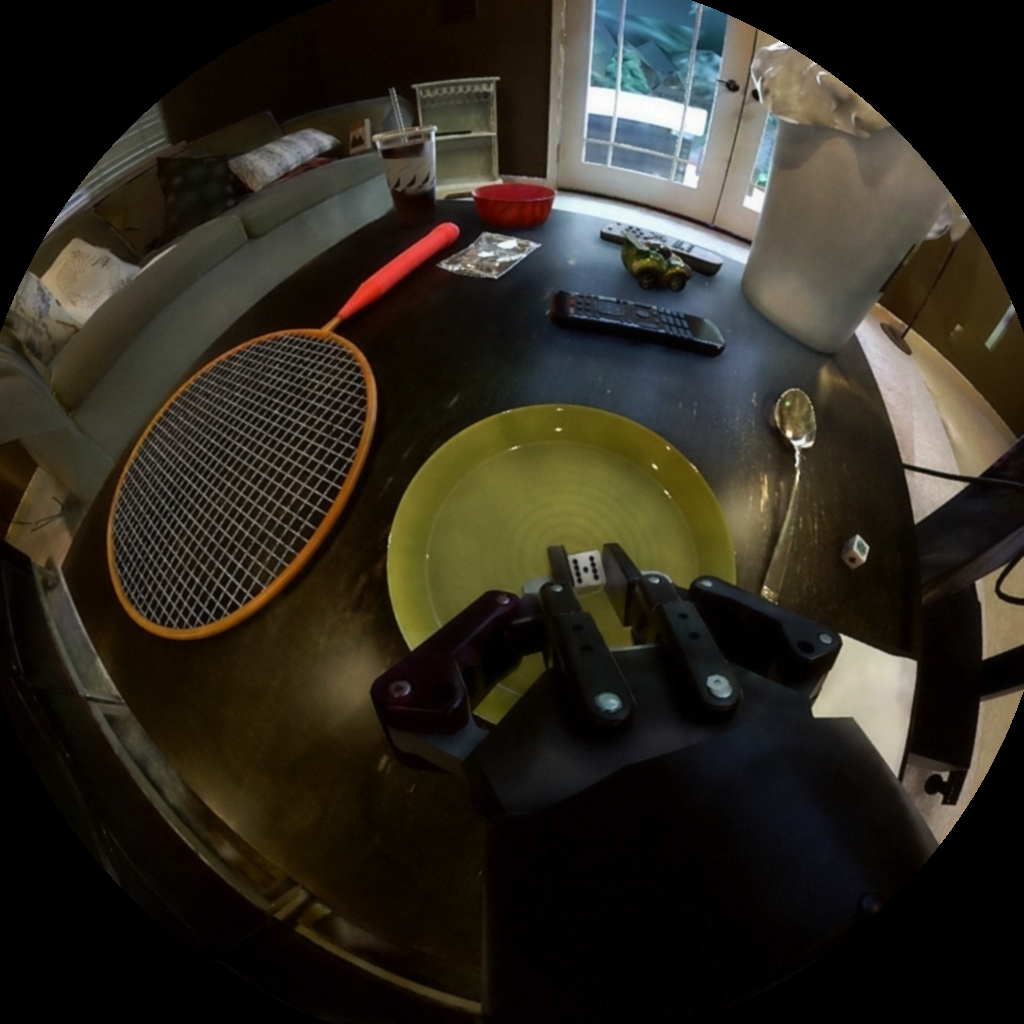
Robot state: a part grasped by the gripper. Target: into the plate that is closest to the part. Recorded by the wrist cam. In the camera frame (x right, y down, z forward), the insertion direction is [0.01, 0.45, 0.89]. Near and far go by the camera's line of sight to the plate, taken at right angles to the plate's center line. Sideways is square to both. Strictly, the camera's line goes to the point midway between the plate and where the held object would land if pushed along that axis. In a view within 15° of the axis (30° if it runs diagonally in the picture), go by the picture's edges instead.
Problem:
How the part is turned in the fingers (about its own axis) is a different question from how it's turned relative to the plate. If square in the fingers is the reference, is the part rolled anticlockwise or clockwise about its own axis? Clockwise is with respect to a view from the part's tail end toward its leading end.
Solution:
anticlockwise

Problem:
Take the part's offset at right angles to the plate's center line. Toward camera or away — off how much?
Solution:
15.3 mm toward the camera.

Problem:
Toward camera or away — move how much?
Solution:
15.3 mm away from the camera.

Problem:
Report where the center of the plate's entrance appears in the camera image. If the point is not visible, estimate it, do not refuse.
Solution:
(571, 546)

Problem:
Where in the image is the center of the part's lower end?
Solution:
(580, 580)

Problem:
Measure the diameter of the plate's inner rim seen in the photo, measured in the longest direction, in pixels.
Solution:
335 px

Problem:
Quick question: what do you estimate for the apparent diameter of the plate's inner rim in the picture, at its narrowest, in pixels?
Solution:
316 px

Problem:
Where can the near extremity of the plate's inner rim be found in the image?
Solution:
(486, 711)

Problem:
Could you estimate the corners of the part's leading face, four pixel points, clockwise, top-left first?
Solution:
(560, 567), (592, 561), (600, 592), (567, 599)

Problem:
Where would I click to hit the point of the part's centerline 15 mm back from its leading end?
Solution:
(585, 570)

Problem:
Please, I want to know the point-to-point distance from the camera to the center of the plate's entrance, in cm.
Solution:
18.7 cm

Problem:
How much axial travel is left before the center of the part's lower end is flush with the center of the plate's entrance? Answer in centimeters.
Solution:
0.29 cm

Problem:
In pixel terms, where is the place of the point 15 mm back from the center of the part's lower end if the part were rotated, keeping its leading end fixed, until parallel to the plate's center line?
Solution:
(586, 570)

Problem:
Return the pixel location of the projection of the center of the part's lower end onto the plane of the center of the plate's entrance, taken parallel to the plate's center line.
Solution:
(579, 582)

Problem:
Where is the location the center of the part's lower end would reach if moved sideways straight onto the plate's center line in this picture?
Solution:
(572, 544)
